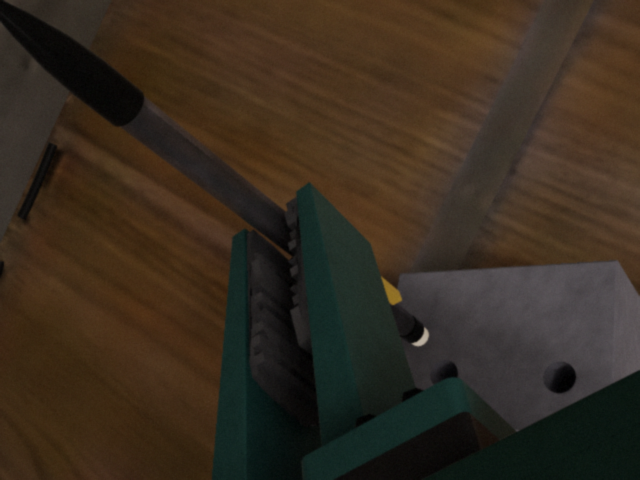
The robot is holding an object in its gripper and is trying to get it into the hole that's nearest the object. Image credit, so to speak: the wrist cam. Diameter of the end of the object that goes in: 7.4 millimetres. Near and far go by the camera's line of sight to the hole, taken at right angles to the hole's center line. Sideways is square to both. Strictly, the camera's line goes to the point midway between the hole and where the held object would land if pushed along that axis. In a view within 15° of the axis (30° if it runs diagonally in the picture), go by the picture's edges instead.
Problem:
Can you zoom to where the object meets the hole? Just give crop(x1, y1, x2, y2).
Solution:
crop(340, 280, 480, 420)
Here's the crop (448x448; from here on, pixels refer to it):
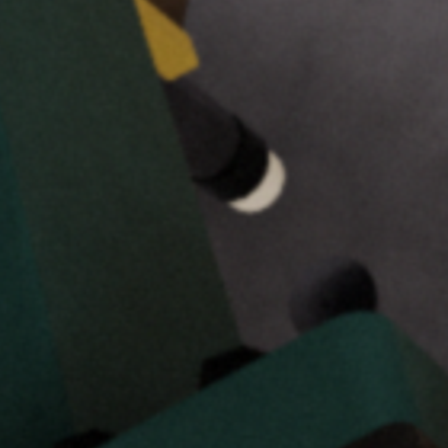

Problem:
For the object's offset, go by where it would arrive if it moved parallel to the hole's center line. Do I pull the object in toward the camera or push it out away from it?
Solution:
Pull it in toward the camera, 8 mm.

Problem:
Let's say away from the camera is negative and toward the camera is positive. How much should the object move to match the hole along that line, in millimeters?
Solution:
+8 mm

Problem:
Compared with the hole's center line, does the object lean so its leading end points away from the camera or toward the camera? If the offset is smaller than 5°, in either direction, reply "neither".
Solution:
neither

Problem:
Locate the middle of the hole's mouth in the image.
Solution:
[332, 301]

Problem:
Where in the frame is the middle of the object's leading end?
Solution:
[257, 183]

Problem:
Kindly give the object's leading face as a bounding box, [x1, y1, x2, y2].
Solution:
[228, 153, 287, 214]

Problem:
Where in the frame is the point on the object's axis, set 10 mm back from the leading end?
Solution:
[208, 145]

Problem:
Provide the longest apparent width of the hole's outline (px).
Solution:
95 px

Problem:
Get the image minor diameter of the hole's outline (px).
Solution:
84 px

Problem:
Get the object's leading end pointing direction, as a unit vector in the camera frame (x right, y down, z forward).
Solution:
[0.55, 0.45, 0.71]

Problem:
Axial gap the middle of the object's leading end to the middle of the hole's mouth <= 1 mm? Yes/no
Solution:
no

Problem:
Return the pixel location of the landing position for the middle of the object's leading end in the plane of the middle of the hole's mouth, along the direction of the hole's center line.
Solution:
[303, 218]
